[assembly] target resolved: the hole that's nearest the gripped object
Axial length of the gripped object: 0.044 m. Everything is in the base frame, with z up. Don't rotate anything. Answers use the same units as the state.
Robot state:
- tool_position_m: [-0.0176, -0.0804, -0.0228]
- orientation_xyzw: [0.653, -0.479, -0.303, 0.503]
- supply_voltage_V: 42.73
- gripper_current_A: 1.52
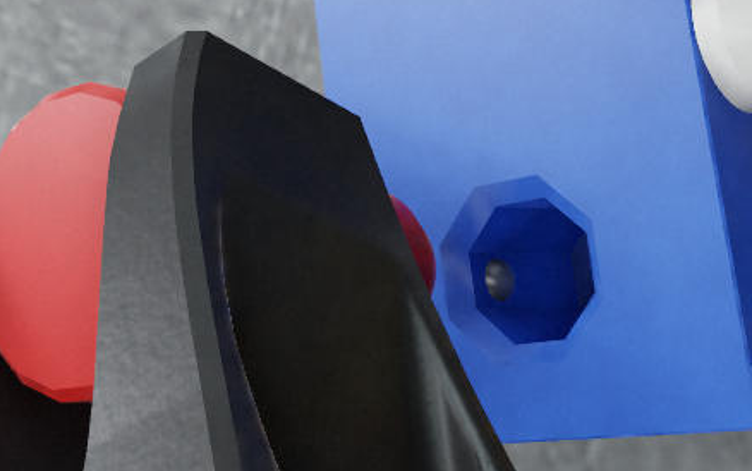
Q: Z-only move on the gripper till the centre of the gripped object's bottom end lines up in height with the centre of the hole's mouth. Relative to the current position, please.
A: [0.0000, 0.0000, -0.0356]
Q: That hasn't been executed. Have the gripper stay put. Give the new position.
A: [-0.0176, -0.0804, -0.0228]
